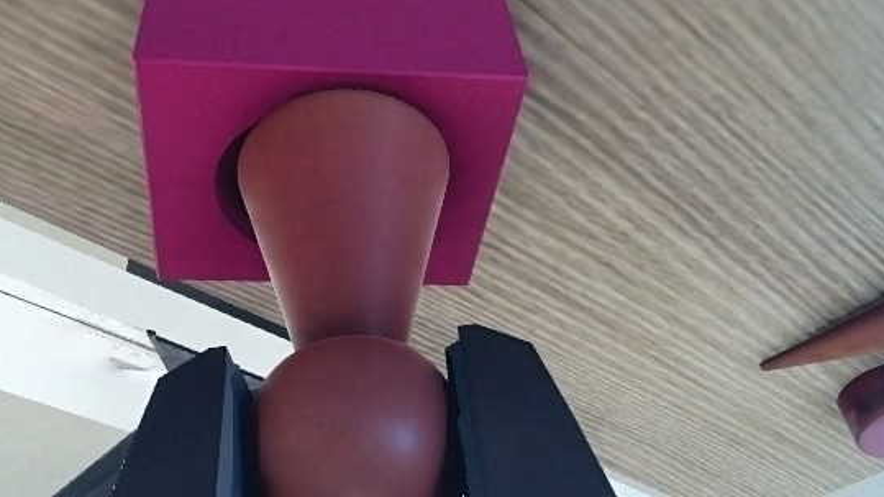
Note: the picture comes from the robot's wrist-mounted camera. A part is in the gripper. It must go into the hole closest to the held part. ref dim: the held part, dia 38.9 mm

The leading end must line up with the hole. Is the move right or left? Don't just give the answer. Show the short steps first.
Leading end at [343, 170], hole at [321, 188]
Gap along the axis ≈ 2.1 mm
Pushed straight in, it lands at [343, 162]
Its miss has a component of 23.0 px right
Scale that way ≈ 5.27 px/mm
Offset = 23.0 / 5.27 = 4.4 mm
Final answer: Left
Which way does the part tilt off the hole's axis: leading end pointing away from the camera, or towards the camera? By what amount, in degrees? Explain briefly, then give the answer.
If it were straight, the part would be seen about 44° from end-on
It's seen about 43° from end-on
Its tail end leans 44 - 43 = 1° towards the camera, so its leading end points away from the camera
Final answer: Away, 1 degree
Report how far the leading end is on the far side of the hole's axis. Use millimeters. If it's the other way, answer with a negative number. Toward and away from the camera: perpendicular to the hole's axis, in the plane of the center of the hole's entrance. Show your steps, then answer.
Leading end at [343, 170], hole at [321, 188]
Gap along the axis ≈ 2.1 mm
Pushed straight in, it lands at [343, 162]
Its miss has a component of 25.4 px towards the camera
Scale that way ≈ 3.79 px/mm
Offset = 25.4 / 3.79 = 6.7 mm
Final answer: -6.7
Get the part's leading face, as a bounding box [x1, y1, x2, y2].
[237, 86, 447, 241]
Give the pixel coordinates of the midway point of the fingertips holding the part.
[352, 375]
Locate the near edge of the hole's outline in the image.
[317, 106]
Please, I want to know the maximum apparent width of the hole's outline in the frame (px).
212 px
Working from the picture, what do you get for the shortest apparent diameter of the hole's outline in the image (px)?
151 px
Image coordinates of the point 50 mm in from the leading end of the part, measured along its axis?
[356, 405]
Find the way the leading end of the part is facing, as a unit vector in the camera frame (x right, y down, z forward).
[-0.05, -0.71, 0.71]
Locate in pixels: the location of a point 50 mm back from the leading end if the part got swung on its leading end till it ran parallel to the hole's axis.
[356, 407]
